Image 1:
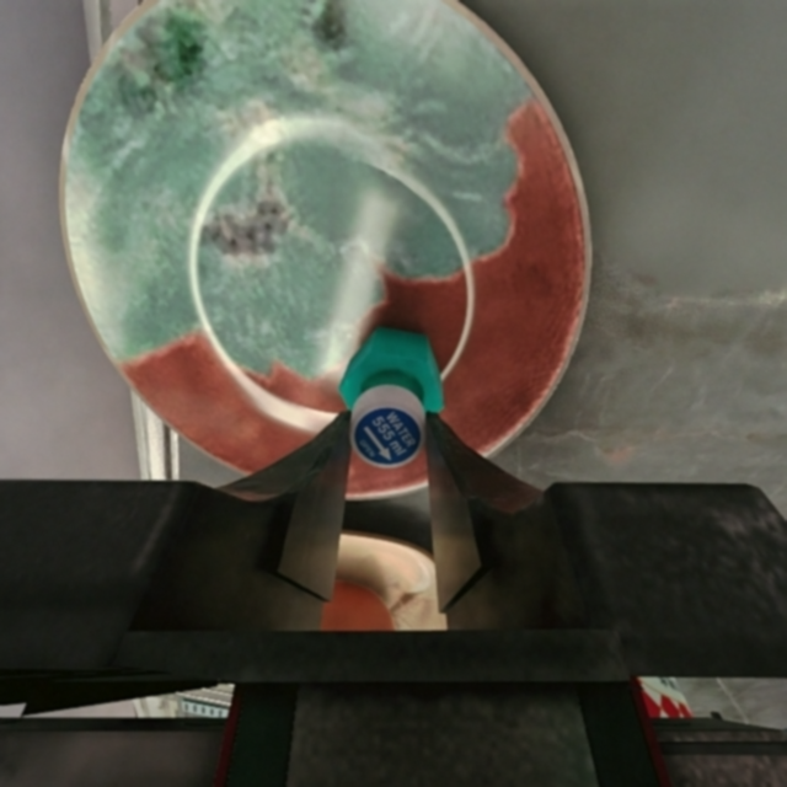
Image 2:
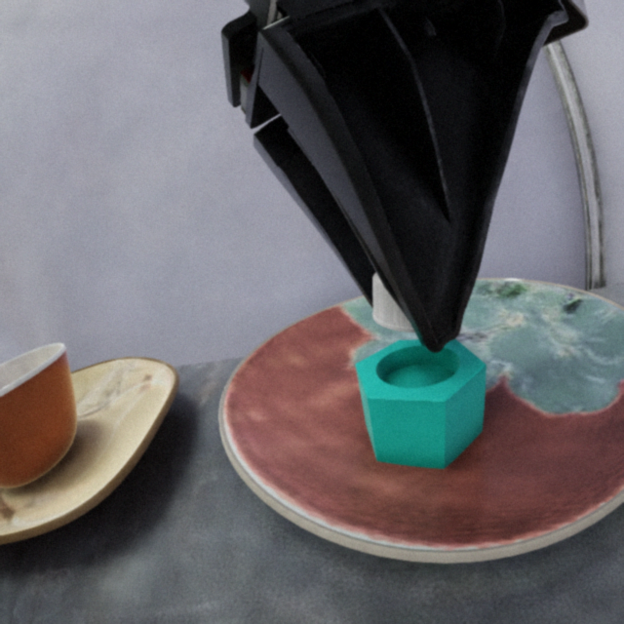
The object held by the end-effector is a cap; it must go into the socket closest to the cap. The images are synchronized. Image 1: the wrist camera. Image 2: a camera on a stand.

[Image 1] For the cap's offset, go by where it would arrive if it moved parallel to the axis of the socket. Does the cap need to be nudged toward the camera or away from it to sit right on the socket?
Away from it

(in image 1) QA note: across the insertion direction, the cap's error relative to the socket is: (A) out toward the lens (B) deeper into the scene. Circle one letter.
A

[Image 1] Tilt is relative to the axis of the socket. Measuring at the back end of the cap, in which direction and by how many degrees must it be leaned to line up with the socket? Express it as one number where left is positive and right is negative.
+3°

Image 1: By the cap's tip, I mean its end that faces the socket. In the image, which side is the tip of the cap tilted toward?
Left

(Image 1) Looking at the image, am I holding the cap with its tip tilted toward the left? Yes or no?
Yes

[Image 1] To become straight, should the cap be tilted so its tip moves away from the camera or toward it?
It should be tilted so its tip moves toward the camera.

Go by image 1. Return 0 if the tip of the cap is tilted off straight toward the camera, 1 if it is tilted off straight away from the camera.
1

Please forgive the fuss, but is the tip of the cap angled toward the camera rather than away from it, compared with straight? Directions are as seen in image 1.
No
